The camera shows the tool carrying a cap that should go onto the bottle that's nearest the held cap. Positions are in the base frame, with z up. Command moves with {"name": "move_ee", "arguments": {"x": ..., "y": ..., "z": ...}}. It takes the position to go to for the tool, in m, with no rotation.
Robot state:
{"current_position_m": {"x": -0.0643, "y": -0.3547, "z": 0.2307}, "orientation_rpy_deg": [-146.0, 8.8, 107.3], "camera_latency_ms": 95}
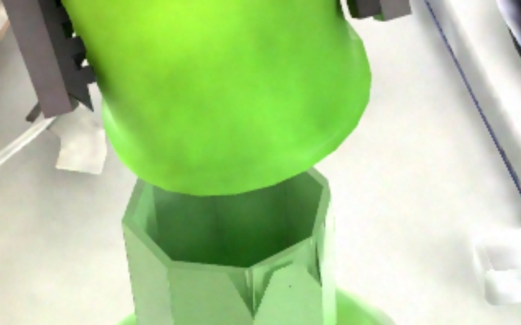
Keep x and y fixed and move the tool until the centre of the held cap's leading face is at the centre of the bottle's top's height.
{"name": "move_ee", "arguments": {"x": -0.0643, "y": -0.3547, "z": 0.2134}}
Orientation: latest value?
[-146.0, 8.8, 107.3]
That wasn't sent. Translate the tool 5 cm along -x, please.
{"name": "move_ee", "arguments": {"x": -0.1143, "y": -0.3547, "z": 0.2307}}
